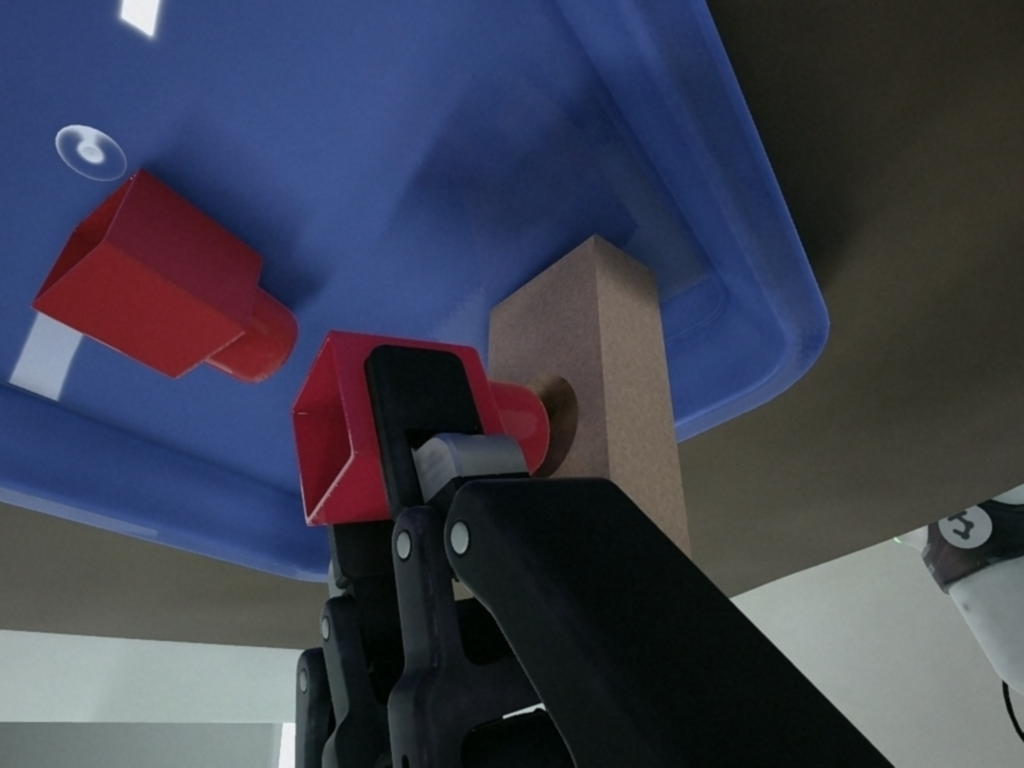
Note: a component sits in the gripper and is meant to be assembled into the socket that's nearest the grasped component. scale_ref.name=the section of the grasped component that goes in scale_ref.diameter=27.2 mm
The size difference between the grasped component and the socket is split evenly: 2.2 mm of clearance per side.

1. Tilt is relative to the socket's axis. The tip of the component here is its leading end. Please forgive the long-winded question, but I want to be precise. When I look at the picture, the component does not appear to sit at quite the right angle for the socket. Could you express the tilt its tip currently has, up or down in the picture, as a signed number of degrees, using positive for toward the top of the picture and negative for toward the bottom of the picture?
+14°

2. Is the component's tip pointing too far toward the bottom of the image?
No

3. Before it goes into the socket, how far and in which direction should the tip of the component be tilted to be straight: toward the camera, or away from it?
3° toward the camera

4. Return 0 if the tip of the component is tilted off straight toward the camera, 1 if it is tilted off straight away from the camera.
1

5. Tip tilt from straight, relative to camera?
3° away from the camera.

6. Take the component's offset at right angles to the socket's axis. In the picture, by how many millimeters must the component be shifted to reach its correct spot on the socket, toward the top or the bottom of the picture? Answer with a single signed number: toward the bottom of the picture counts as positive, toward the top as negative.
-2 mm

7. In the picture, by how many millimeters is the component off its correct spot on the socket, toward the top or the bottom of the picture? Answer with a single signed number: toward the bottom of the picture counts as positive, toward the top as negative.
+2 mm

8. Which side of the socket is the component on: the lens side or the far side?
the lens side

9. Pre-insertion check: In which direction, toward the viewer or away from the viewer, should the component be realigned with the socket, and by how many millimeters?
Away from the viewer, 1 mm

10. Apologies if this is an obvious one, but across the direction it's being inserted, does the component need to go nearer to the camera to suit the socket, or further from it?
further
